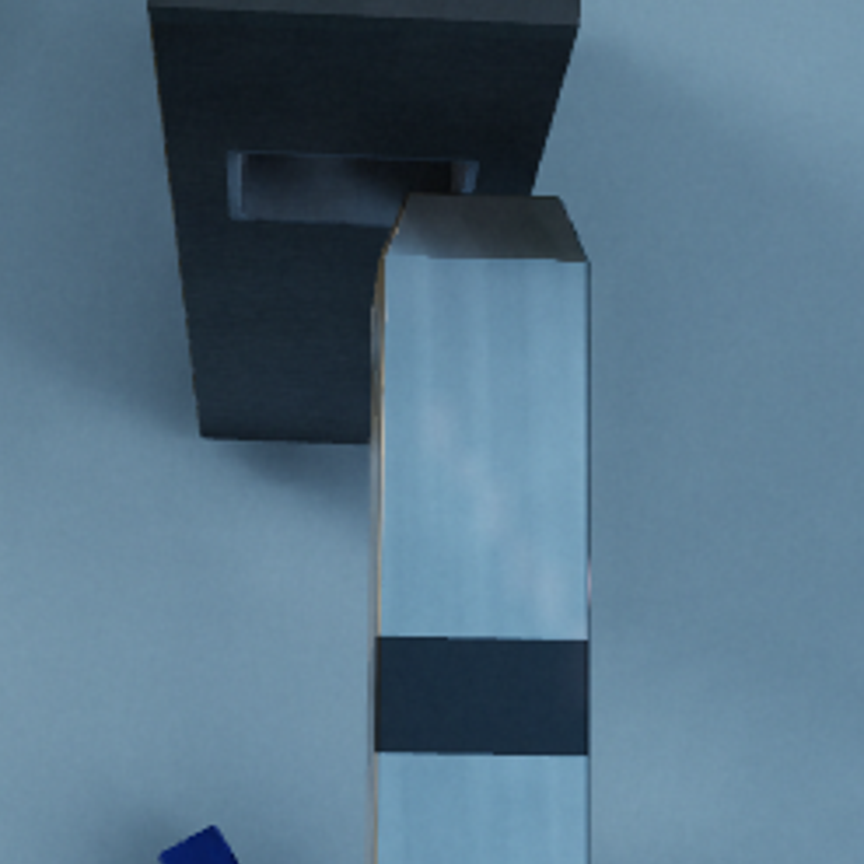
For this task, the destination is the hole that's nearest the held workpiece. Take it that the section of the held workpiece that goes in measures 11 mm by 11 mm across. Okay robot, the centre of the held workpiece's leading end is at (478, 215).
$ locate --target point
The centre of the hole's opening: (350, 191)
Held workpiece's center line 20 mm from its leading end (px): (475, 579)
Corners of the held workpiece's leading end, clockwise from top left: (397, 187), (572, 192), (555, 241), (389, 237)
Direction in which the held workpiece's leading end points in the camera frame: [0.01, -0.98, 0.18]
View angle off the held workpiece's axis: 73°
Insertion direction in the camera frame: [0.03, -0.98, 0.17]
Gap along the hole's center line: 3.7 mm
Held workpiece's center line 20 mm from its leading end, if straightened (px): (468, 579)
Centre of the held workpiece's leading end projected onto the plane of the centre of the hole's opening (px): (480, 149)
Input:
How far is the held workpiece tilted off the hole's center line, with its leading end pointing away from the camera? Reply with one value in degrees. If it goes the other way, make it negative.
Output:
1
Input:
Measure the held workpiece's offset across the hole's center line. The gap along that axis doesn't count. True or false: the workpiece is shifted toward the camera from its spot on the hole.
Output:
True
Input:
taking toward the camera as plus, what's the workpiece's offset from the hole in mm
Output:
+8.7 mm
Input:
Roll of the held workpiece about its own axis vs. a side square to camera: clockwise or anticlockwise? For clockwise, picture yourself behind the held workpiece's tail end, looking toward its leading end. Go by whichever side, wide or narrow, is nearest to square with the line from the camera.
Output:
Clockwise
